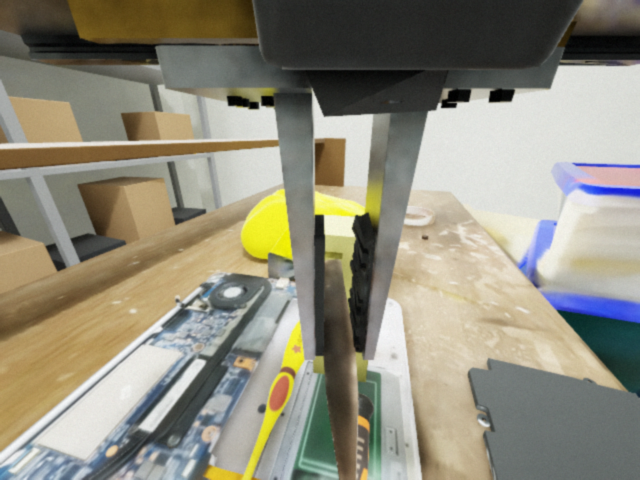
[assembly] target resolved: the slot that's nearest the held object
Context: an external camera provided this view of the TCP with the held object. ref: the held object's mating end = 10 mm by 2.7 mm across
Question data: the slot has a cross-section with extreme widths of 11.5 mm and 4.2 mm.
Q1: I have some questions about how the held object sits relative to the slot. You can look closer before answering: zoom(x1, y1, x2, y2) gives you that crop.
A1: zoom(290, 220, 390, 320)
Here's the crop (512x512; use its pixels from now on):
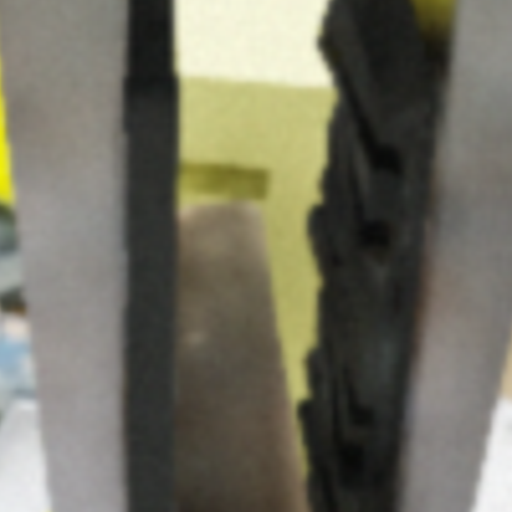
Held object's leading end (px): (218, 210)
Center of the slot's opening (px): (220, 180)
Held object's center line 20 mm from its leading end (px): (225, 311)
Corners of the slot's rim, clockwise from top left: (172, 159), (269, 169), (268, 201), (172, 191)
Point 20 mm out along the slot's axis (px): (186, 265)
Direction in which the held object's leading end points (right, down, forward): [0.01, -0.43, 0.90]
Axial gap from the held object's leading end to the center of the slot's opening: 4 mm
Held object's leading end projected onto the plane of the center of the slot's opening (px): (224, 193)
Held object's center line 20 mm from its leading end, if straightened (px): (183, 301)

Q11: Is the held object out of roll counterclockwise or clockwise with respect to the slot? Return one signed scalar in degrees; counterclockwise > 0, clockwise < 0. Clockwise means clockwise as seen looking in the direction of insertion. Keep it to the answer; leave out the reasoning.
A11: 5

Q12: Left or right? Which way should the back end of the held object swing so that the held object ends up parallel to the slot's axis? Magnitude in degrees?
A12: Left, 12 degrees

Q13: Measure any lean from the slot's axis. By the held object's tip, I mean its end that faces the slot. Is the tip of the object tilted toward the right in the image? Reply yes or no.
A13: no

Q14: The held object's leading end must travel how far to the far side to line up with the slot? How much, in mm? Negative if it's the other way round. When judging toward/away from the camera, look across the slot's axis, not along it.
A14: -1

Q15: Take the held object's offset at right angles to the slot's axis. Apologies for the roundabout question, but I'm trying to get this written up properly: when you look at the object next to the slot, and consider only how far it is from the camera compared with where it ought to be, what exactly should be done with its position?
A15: Move it closer to the camera
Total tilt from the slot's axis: 12 degrees
